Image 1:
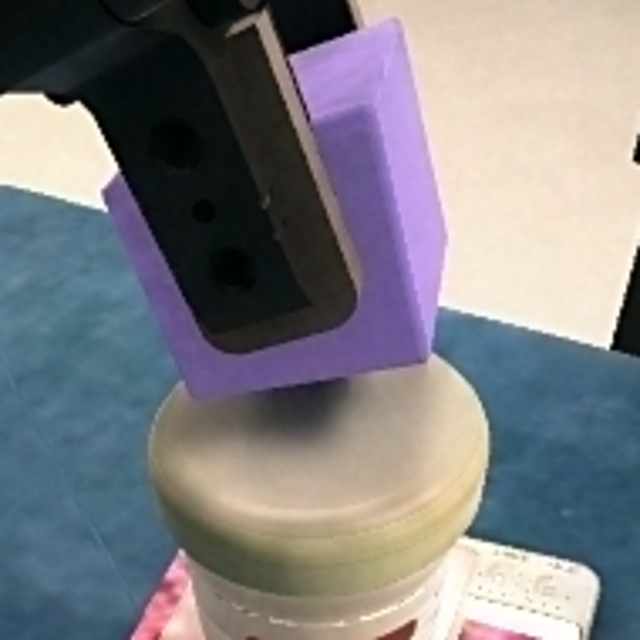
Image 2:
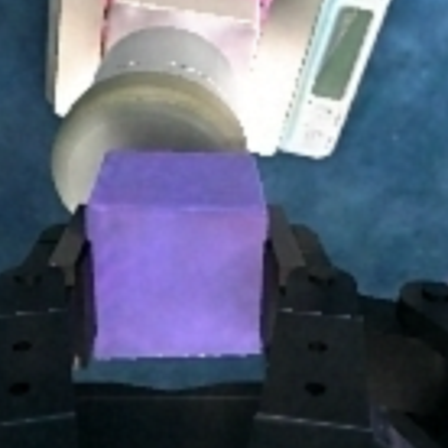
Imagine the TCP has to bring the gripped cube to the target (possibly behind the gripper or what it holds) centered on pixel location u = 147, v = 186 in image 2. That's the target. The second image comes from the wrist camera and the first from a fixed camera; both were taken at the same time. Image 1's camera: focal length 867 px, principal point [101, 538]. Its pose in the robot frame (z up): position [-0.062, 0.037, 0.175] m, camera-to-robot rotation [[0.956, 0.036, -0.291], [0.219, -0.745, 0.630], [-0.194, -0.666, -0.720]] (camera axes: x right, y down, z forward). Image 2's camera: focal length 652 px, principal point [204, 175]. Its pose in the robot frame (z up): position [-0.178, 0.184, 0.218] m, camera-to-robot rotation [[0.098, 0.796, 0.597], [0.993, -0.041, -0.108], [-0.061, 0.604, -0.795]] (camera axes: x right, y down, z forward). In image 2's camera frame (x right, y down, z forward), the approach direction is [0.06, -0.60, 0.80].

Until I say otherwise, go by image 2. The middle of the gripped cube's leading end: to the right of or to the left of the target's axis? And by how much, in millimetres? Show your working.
Leading end at [180, 214], target at [147, 186]
Gap along the axis ≈ 10.5 mm
Pushed straight on, it lands at [184, 189]
Its miss has a component of 36.7 px to the right
Scale that way ≈ 3.69 px/mm
Offset = 36.7 / 3.69 = 9.9 mm
Final answer: 9.9 mm right

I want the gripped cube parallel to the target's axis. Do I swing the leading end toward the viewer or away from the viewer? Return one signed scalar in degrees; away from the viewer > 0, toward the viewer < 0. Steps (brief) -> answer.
If it were straight, the gripped cube would be seen about 41° from end-on
It's seen about 26° from end-on
Its rear end leans 41 - 26 = 15° toward the viewer, so its leading end points away from the viewer
Final answer: -15

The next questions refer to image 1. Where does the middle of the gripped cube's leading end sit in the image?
[322, 320]

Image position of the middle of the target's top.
[310, 411]

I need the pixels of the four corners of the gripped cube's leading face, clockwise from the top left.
[243, 287], [449, 238], [431, 365], [190, 406]

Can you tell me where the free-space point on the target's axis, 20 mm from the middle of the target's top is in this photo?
[307, 305]

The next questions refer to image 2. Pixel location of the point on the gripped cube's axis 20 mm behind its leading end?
[179, 252]

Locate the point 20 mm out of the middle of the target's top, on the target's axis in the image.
[137, 235]

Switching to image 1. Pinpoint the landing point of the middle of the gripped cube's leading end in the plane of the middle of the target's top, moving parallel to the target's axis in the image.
[323, 373]
